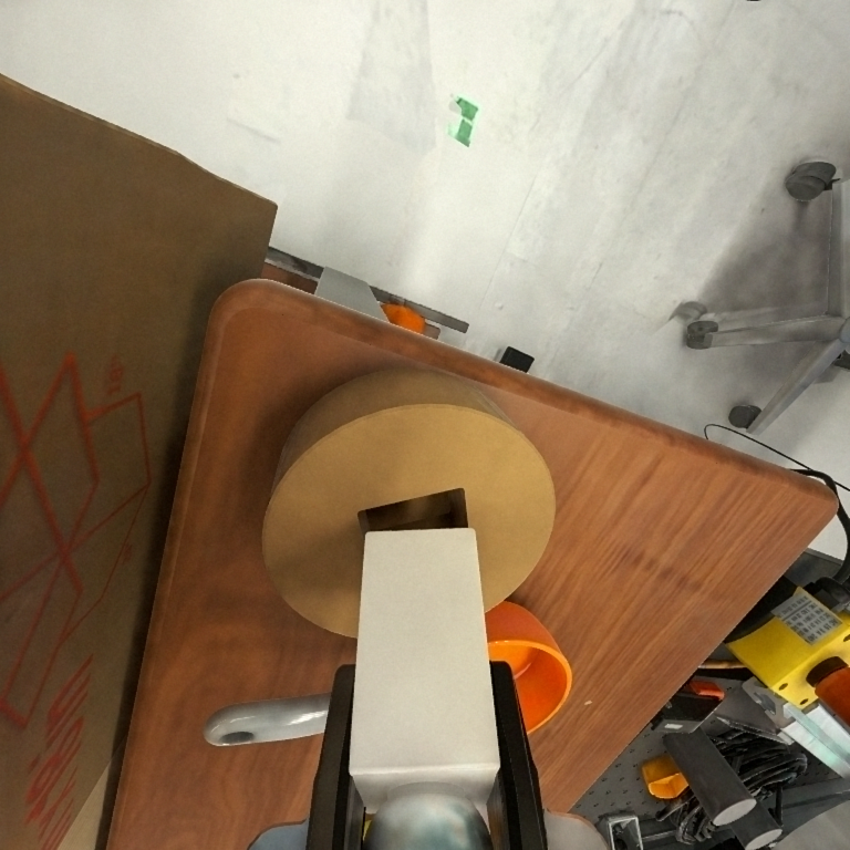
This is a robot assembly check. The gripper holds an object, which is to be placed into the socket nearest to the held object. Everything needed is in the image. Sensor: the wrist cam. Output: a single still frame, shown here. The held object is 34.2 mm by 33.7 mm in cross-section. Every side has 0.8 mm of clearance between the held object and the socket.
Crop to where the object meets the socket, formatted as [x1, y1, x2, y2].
[200, 320, 730, 850]
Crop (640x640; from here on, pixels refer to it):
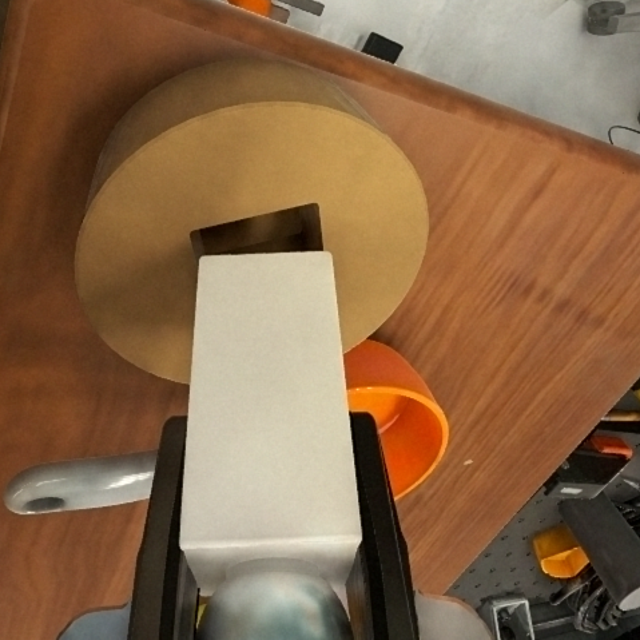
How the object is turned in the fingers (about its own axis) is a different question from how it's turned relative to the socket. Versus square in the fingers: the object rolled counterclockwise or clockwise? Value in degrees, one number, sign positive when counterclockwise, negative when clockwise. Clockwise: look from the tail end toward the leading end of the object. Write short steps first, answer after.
Across its leading end, its midline runs from (206, 296) to (329, 291)
Square in the fingers, that would run from (206, 295) to (329, 292)
So it's rolled about 2° counterclockwise
Final answer: 2
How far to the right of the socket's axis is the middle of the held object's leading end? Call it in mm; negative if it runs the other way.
-0.8
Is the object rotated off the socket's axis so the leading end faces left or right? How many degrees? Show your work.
Leading end at (267, 294)
50 mm back along its center line: (271, 520)
If it were straight, that would be at (319, 496)
The difference has a component of 53.6 px left
At about 5.49 px/mm, that's 53.6 / 5.49 = 9.8 mm
Its tail end leans asin(9.8 / 50) = 11° that way, so its leading end points right
Final answer: right, 11 degrees
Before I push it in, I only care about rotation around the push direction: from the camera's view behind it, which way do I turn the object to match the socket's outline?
Counterclockwise
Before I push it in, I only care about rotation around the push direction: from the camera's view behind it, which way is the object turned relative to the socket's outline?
Clockwise
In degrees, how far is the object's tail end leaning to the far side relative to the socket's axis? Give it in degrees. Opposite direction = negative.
7
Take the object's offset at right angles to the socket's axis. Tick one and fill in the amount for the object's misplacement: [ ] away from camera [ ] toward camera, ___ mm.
Away from camera, 3.8 mm
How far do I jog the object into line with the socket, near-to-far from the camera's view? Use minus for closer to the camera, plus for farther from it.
-3.8 mm
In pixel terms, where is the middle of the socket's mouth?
(263, 266)
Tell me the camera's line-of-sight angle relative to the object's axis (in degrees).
53 degrees
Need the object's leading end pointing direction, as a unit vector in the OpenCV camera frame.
[-0.02, -0.56, 0.83]
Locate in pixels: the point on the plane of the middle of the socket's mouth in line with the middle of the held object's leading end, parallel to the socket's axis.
(263, 277)
